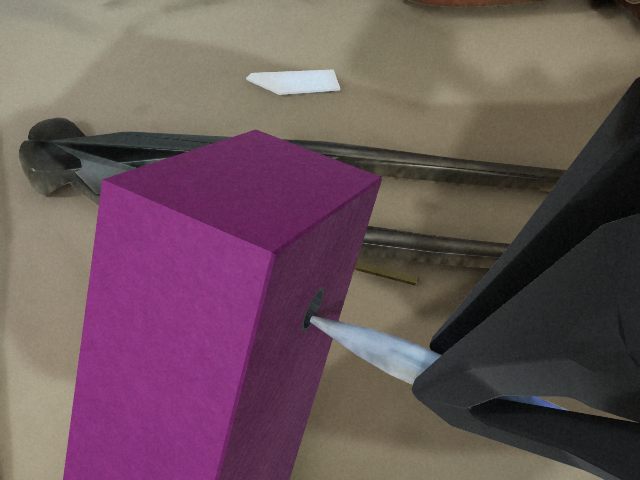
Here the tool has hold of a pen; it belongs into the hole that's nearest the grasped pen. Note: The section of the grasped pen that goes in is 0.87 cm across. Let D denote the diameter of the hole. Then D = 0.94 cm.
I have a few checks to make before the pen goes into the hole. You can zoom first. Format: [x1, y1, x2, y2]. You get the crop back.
[280, 230, 480, 430]
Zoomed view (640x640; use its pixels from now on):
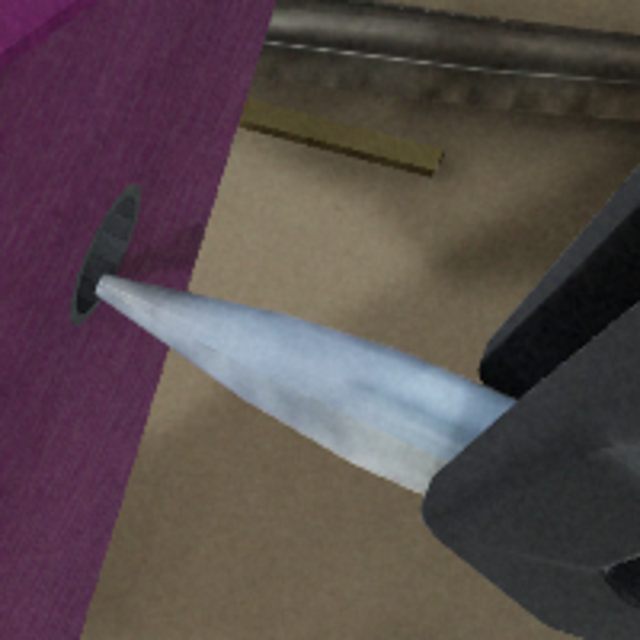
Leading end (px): (99, 284)
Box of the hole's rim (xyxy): [76, 196, 134, 314]
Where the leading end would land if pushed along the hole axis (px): (94, 281)
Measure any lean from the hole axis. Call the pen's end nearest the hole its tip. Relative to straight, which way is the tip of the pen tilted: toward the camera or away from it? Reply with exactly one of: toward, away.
toward
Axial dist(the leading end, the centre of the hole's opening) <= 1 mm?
Yes
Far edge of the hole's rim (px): (119, 261)
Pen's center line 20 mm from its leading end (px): (352, 394)
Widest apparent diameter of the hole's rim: 130 px
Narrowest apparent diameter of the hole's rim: 30 px
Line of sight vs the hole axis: 76 degrees
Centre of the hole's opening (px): (106, 254)
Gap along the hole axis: 0.4 mm
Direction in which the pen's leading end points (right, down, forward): [-0.91, -0.38, 0.18]
